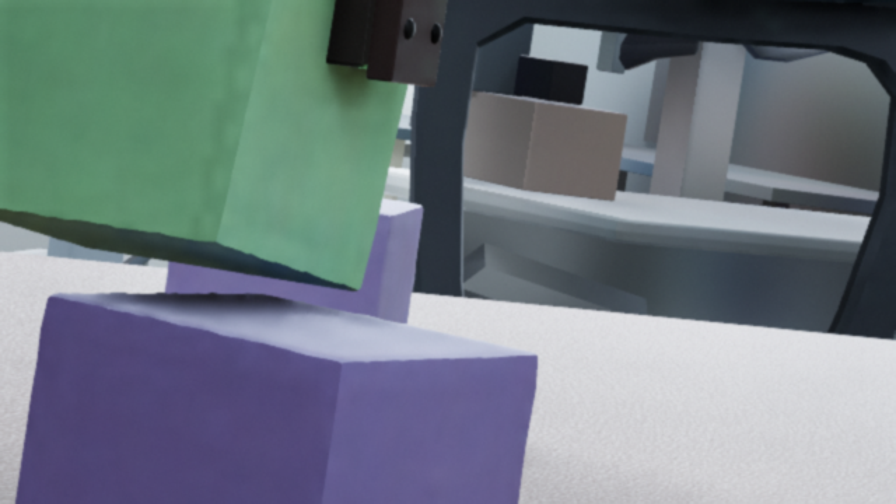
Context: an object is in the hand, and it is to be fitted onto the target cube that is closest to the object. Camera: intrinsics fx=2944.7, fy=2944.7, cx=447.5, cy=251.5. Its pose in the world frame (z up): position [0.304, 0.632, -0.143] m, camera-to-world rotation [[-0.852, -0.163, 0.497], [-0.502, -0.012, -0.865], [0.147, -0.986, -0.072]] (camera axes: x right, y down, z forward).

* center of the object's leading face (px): [146, 247]
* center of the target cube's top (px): [297, 322]
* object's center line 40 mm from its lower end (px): [191, 20]
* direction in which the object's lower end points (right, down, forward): [-0.19, 0.98, -0.08]
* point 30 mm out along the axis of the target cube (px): [324, 142]
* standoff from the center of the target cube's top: 6.7 mm
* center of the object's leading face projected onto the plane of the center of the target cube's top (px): [140, 286]

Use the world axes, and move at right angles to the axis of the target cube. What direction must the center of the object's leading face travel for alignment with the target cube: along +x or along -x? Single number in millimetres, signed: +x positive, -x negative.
-34.6

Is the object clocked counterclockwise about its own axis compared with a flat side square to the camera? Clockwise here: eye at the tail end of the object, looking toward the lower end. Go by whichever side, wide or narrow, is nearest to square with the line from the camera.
no

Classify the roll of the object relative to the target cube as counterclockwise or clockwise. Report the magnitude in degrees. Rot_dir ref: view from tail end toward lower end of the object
counterclockwise, 9.0°

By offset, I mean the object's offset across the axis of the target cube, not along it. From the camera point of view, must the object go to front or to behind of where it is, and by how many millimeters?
To front, 22.0 mm

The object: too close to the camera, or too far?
Too far

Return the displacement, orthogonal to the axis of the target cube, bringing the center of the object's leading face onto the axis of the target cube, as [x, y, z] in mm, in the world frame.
[-34.6, 3.0, 0.0]

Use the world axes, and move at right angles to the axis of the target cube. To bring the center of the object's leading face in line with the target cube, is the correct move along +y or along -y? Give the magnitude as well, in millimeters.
+y, 3.0 mm

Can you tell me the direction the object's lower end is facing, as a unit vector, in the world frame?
[-0.04, 0.15, -0.99]

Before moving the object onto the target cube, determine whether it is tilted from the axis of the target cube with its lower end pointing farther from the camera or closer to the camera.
closer

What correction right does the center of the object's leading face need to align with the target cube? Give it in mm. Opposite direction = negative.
26.9

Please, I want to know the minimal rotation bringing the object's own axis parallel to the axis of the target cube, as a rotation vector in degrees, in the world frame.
[-9, -2, 0]
